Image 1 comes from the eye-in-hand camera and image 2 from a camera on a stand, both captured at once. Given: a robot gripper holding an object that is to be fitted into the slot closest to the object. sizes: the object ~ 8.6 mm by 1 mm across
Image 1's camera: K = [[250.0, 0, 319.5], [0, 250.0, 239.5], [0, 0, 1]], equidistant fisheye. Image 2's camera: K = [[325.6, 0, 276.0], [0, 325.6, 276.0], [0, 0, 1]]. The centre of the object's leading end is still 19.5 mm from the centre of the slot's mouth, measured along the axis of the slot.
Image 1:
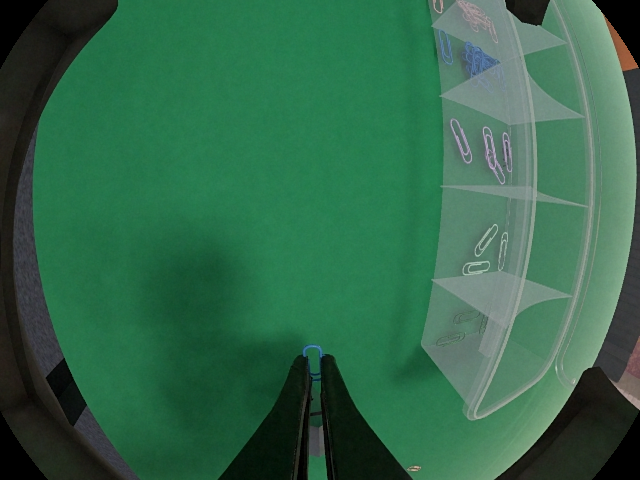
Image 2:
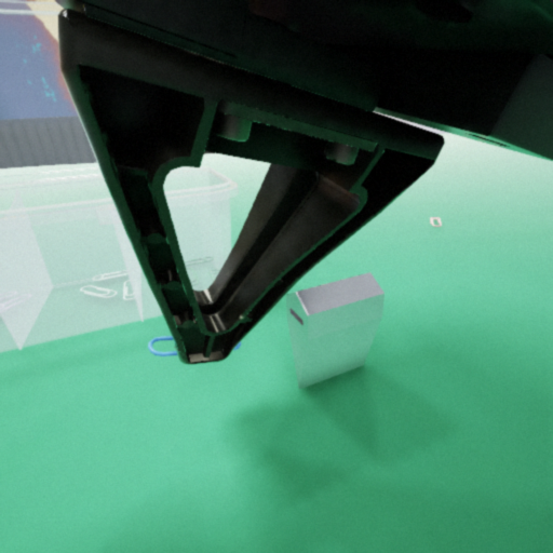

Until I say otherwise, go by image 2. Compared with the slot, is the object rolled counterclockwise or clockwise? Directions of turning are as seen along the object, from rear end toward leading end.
Clockwise
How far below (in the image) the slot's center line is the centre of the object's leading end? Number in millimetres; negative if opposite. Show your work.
Leading end at [240, 340], slot at [296, 316]
Gap along the axis ≈ 19.5 mm
Pushed straight in, it lands at [294, 323]
Its miss has a component of 6.8 px down in the image
Scale that way ≈ 2.98 px/mm
Offset = 6.8 / 2.98 = 2.3 mm
Final answer: +2.3
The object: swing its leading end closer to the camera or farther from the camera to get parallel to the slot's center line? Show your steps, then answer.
If it were straight, the object would be seen about 79° from end-on
It's seen about 65° from end-on
Its rear end leans 79 - 65 = 14° closer to the camera, so its leading end points farther from the camera
Final answer: Closer
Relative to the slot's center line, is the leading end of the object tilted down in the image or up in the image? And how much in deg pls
12 degrees down
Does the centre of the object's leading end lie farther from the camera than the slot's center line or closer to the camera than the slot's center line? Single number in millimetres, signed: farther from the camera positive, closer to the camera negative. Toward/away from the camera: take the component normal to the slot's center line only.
+3.4
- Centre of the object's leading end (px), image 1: [315, 380]
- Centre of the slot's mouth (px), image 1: [314, 413]
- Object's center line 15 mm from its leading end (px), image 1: [314, 363]
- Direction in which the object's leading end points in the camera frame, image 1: [0.01, 0.87, 0.49]
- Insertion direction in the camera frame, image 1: [0.01, 0.98, 0.19]
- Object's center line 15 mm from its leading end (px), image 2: [195, 342]
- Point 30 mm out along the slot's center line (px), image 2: [207, 342]
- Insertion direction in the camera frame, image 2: [0.91, -0.22, 0.34]
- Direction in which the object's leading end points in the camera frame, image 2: [0.85, 0.05, 0.52]
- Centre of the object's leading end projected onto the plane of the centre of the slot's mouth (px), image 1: [316, 407]
